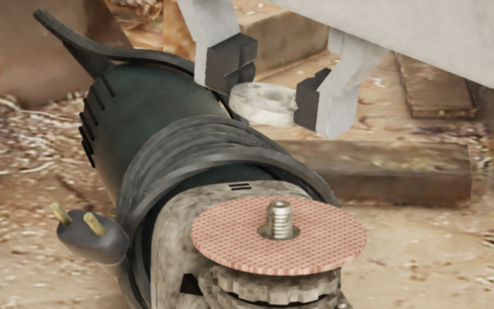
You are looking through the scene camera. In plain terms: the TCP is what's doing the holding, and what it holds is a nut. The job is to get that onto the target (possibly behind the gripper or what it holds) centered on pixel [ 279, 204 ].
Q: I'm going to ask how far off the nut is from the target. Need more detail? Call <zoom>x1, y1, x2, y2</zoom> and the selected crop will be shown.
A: <zoom>180, 50, 350, 220</zoom>
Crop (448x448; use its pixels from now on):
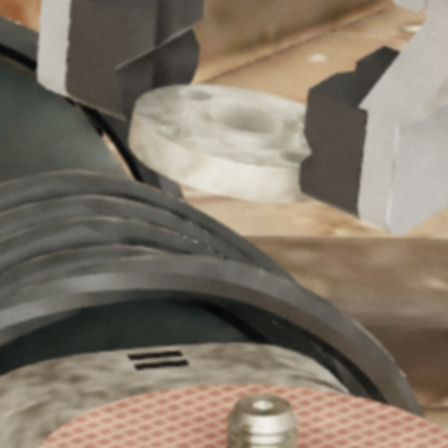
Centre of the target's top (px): (263, 405)
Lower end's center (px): (238, 160)
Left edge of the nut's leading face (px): (127, 140)
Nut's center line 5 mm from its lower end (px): (244, 125)
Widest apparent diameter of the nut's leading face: 223 px
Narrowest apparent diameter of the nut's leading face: 75 px
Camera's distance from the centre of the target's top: 68.7 cm
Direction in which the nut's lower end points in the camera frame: [-0.18, 0.92, 0.36]
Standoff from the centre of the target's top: 35.5 mm
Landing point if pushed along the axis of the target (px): (229, 402)
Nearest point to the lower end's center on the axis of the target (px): (273, 163)
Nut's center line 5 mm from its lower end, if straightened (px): (239, 125)
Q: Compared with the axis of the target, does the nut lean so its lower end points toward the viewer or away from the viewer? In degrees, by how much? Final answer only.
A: Toward, 1 degree
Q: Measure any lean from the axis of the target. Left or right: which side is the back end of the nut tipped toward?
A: Right
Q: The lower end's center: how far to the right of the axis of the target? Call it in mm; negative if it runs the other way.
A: -4.7
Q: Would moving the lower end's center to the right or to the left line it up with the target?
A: Right
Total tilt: 9 degrees
